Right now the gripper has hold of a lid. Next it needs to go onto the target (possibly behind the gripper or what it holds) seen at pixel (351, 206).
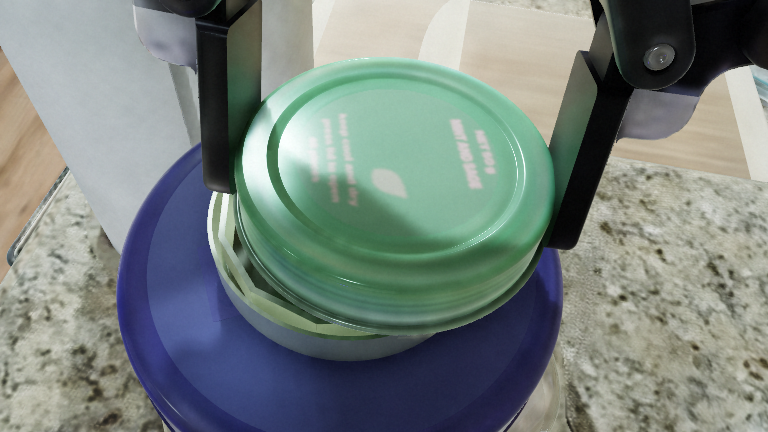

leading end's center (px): (392, 196)
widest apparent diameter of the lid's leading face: 314 px
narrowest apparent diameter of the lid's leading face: 239 px
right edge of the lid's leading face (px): (544, 210)
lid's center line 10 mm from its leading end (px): (396, 166)
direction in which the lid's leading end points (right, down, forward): [-0.08, 0.62, 0.78]
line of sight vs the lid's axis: 41°
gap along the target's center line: 4.9 mm
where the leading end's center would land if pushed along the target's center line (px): (390, 208)

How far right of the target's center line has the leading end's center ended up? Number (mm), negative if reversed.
9.4

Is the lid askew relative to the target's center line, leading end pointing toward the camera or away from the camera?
toward

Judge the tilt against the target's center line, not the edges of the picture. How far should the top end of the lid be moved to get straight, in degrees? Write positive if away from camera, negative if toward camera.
-3°

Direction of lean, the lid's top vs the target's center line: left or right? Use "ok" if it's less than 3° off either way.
ok
